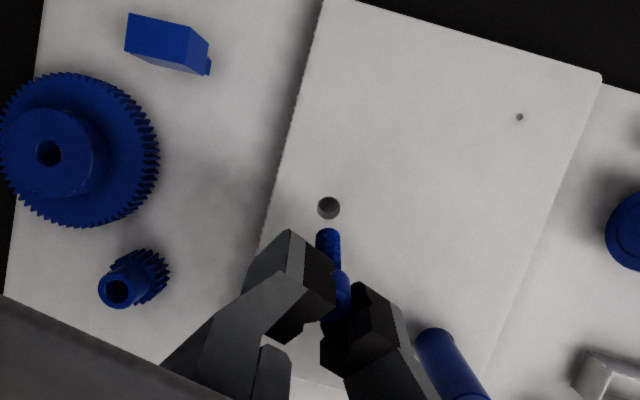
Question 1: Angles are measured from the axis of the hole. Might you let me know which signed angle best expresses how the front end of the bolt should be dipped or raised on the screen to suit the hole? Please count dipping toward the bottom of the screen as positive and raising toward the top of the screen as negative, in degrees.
+23.0°

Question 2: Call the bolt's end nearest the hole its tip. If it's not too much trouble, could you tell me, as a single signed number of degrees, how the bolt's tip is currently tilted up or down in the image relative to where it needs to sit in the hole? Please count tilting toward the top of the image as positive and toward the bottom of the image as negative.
+23.0°

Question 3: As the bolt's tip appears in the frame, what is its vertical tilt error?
Tip tilted up

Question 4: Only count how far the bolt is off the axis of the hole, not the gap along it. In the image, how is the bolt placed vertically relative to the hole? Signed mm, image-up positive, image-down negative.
-6 mm

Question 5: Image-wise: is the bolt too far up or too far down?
Too far down

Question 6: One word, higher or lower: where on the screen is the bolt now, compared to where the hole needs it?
lower
